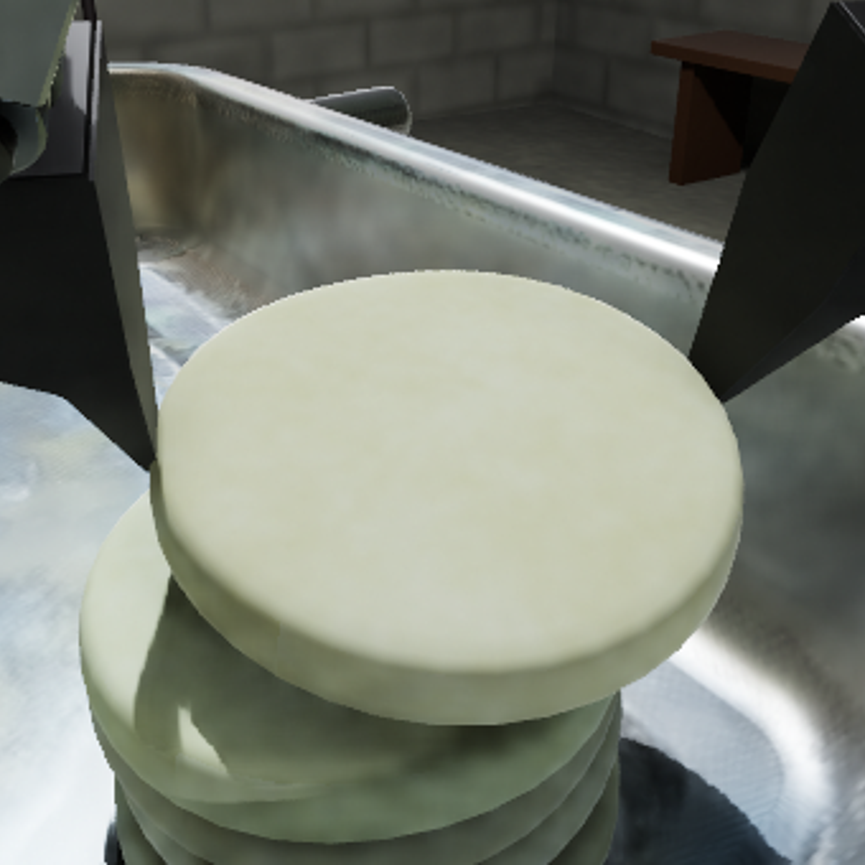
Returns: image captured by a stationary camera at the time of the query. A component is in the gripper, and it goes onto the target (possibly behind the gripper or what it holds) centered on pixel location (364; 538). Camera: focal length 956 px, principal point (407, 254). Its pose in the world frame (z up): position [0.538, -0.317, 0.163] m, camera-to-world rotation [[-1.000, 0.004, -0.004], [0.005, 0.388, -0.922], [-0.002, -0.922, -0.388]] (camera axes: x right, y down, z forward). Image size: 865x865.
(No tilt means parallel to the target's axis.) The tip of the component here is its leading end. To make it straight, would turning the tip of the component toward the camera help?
Yes

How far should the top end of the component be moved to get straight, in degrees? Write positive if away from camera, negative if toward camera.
+10°

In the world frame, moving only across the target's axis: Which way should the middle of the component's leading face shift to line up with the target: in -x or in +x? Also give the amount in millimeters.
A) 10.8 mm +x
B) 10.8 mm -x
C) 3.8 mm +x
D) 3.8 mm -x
A

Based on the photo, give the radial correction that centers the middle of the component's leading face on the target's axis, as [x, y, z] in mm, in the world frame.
[10.8, 1.6, 0.0]

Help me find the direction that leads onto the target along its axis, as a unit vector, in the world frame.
[0.00, 0.00, -1.00]

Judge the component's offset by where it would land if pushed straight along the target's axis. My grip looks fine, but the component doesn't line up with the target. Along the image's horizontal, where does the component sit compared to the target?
To the right of it.

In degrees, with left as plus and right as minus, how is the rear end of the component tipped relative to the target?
-3°

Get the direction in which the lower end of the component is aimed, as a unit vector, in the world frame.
[0.05, -0.17, -0.98]

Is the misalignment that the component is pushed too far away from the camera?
Yes

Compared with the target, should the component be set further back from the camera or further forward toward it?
Further forward

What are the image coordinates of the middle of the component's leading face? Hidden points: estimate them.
(443, 462)

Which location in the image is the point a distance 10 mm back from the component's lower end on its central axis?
(448, 407)

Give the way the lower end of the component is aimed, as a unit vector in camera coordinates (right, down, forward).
[-0.05, 0.84, 0.54]

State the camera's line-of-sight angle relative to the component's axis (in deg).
45°

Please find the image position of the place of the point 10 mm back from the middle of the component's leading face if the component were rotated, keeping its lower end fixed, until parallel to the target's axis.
(444, 399)

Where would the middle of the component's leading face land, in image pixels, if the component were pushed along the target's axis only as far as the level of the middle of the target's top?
(442, 530)
